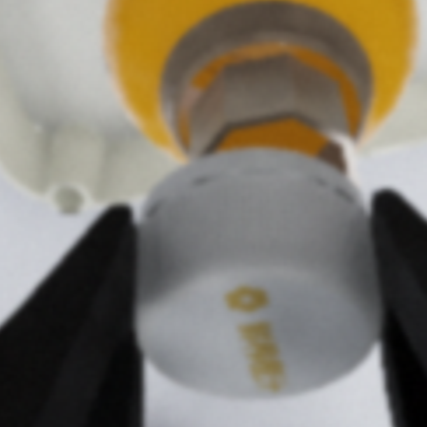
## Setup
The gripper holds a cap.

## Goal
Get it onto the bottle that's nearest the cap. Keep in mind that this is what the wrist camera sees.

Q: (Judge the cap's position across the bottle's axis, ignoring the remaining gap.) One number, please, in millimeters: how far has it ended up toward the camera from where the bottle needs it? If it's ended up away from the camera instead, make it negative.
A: +1.9 mm
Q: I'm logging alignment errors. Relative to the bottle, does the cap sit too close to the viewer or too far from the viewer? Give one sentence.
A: It sits too close to the viewer.
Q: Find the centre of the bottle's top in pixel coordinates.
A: [276, 181]
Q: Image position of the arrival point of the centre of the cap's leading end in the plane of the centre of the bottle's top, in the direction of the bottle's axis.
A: [250, 173]
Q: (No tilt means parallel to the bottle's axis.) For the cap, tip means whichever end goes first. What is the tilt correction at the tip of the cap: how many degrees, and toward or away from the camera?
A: 7.2° away from the camera
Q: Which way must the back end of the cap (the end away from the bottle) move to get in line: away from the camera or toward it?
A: Toward it
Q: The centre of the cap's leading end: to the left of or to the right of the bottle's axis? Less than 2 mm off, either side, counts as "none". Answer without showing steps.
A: Left
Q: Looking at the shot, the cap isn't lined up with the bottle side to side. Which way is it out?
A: Left
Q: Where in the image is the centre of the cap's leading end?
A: [253, 227]
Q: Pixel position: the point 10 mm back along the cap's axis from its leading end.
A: [256, 285]
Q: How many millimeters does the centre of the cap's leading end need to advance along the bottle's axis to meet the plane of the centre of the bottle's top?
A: 12.1 mm
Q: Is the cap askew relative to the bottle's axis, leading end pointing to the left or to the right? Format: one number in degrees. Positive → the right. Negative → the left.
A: 0.7
